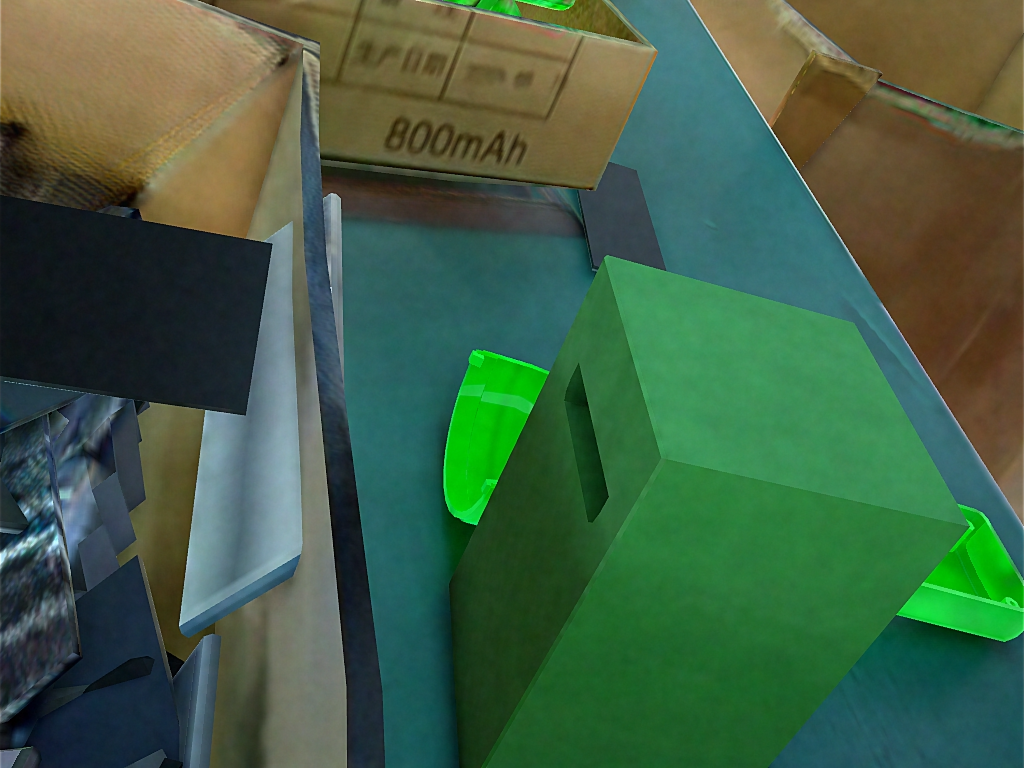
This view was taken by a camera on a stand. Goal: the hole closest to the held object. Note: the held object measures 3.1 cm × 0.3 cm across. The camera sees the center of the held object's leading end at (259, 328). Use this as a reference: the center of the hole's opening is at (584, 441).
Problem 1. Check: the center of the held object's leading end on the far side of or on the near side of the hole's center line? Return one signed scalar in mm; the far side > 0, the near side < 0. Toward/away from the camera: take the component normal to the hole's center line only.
-4.9

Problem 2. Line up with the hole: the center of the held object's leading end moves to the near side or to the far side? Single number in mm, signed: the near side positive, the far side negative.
-4.9

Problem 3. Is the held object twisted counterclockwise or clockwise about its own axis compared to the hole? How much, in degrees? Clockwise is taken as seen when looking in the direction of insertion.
clockwise, 23 degrees

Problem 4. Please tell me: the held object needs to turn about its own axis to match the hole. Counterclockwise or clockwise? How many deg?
counterclockwise, 23 degrees

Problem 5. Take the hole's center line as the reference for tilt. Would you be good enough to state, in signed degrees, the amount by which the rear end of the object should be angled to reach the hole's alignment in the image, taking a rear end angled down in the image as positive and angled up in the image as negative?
-4°

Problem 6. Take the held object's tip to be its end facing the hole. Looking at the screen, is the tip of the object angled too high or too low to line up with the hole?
Too high

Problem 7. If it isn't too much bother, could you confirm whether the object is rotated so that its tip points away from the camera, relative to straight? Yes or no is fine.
No
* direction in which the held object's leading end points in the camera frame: [0.96, 0.15, 0.23]
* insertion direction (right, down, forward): [0.94, 0.22, 0.28]
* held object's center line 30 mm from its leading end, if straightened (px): (59, 282)
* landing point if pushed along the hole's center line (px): (601, 408)
